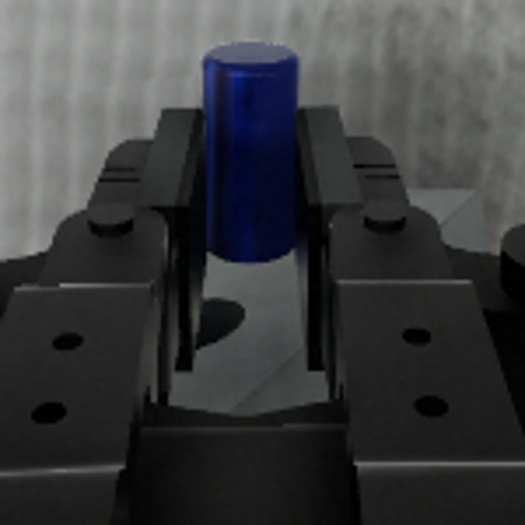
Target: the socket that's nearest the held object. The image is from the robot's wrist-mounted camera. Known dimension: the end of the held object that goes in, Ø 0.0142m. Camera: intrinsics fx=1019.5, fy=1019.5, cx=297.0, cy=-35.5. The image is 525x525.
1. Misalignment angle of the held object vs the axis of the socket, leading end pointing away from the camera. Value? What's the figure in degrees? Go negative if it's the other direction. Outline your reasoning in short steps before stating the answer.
If it were straight, the held object would be seen about 71° from end-on
It's seen about 64° from end-on
Its tail end leans 71 - 64 = 7° towards the camera, so its leading end points away from the camera
Final answer: 7

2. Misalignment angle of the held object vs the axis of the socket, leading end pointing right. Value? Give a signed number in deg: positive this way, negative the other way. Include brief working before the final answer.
Leading end at (250, 242)
30 mm back along its center line: (250, 54)
If it were straight, that would be at (212, 52)
The difference has a component of 36.0 px right
At about 6.71 px/mm, that's 36.0 / 6.71 = 5.4 mm
Its tail end leans asin(5.4 / 30) = 10° that way, so its leading end points left
Final answer: -10

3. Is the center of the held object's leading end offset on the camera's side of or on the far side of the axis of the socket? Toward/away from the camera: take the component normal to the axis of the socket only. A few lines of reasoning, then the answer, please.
Leading end at (250, 242), socket at (186, 325)
Gap along the axis ≈ 13.2 mm
Pushed straight in, it lands at (267, 324)
Its miss has a component of 18.4 px towards the camera
Scale that way ≈ 2.63 px/mm
Offset = 18.4 / 2.63 = 7.0 mm
Final answer: camera's side

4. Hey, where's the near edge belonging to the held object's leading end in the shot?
(255, 264)

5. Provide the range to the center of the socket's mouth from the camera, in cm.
17.3 cm

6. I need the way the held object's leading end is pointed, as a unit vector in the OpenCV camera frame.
[-0.01, 0.98, 0.19]

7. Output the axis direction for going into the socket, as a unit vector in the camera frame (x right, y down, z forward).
[0.19, 0.98, 0.08]

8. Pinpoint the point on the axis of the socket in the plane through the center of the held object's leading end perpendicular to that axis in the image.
(169, 246)
